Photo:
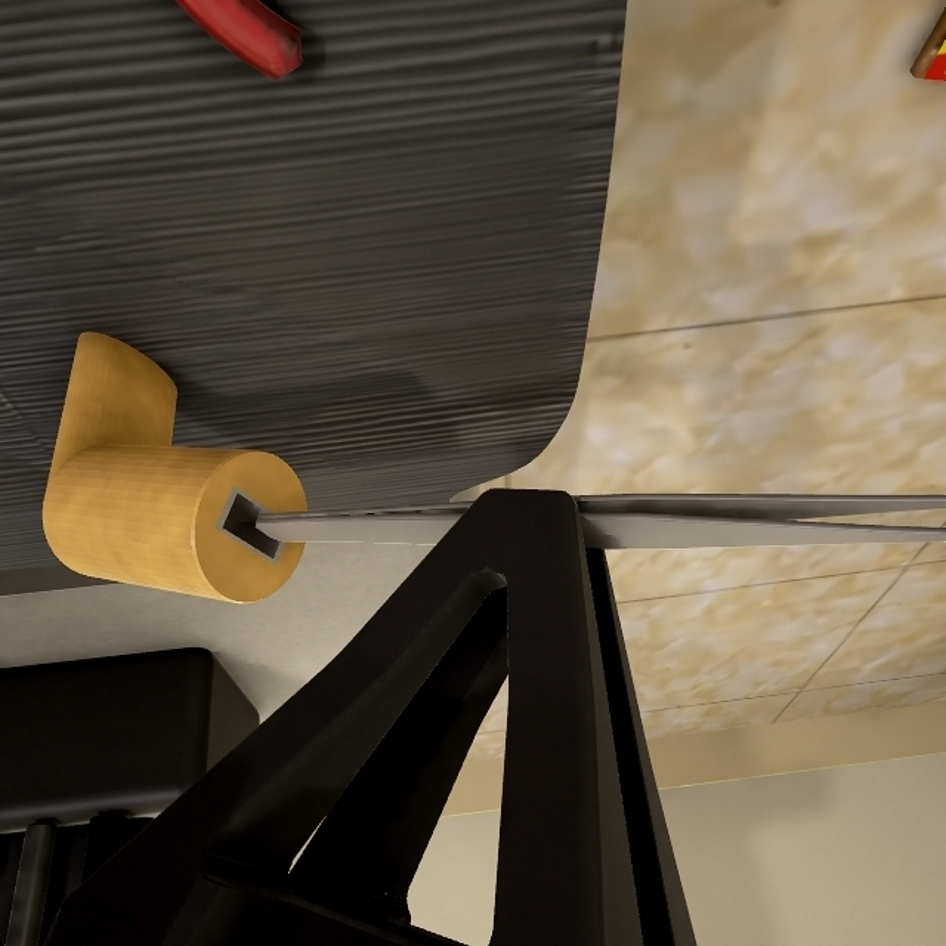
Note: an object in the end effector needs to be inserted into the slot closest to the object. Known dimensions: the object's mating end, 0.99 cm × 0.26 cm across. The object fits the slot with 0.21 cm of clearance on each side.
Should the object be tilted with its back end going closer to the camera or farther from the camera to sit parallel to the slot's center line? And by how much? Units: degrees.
closer, 2.6 degrees
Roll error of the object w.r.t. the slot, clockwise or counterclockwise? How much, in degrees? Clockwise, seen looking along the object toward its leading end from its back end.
clockwise, 1.8 degrees
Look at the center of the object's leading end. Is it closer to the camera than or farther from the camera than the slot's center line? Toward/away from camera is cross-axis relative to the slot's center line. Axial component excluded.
farther
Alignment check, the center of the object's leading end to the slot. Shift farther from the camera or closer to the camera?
closer
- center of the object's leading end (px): (264, 527)
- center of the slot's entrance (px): (255, 526)
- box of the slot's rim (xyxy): [222, 492, 286, 559]
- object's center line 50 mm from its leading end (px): (508, 523)
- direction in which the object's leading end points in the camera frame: [-0.88, 0.04, 0.47]
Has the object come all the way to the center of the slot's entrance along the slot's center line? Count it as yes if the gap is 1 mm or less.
yes
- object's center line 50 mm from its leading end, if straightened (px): (499, 553)
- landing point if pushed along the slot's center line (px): (262, 527)
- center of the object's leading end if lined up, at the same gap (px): (258, 527)
